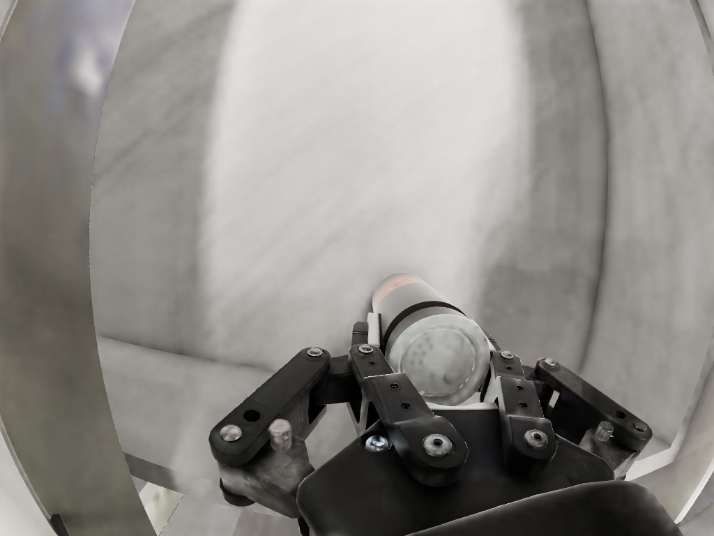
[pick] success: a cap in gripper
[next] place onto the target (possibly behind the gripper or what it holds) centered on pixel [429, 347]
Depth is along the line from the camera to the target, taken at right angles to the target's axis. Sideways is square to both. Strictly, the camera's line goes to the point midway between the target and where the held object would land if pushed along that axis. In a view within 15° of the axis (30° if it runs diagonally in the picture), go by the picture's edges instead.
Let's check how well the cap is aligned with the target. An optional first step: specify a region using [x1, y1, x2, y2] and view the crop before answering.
[380, 280, 550, 450]
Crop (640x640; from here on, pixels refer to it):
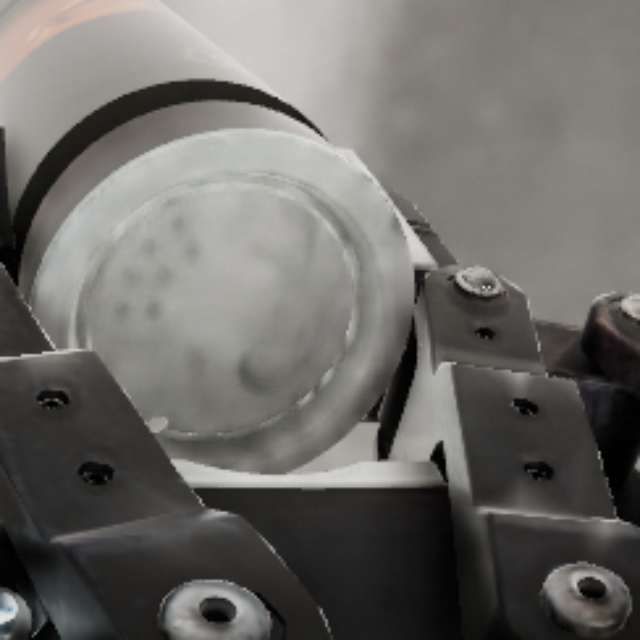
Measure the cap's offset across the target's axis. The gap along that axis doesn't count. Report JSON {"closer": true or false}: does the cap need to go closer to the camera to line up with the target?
{"closer": true}
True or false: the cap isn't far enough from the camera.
False
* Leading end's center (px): (202, 278)
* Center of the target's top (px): (187, 254)
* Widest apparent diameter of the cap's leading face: 366 px
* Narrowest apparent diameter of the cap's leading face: 324 px
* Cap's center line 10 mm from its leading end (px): (222, 314)
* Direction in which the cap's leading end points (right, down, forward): [0.02, -0.12, 0.99]
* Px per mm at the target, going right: 9.0
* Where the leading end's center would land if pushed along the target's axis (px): (196, 268)
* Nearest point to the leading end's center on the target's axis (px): (193, 264)
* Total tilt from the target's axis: 1 deg
